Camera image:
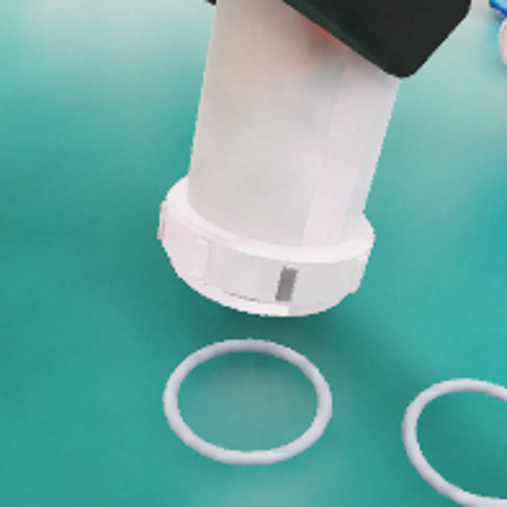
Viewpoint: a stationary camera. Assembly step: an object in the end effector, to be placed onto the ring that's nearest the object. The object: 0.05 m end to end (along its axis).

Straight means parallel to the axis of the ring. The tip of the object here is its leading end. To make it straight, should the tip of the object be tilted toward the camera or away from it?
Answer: The tip should be tilted 7° away from the camera.
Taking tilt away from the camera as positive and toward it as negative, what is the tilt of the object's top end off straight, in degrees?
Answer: +7°
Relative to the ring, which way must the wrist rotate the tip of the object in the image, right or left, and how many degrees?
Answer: Right, 8 degrees
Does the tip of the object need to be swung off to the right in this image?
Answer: Yes.
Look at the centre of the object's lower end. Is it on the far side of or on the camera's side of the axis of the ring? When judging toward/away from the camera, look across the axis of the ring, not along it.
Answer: far side
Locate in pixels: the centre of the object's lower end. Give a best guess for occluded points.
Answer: (259, 269)
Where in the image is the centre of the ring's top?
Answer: (248, 393)
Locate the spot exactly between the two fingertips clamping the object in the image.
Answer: (350, 14)
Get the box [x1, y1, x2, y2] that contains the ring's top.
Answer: [163, 337, 331, 460]
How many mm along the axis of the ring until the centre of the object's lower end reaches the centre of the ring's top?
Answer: 10.5 mm
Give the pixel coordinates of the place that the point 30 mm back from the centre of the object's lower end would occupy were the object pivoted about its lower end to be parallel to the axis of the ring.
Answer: (268, 79)
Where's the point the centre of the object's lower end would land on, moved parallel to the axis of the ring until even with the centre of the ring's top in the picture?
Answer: (256, 322)
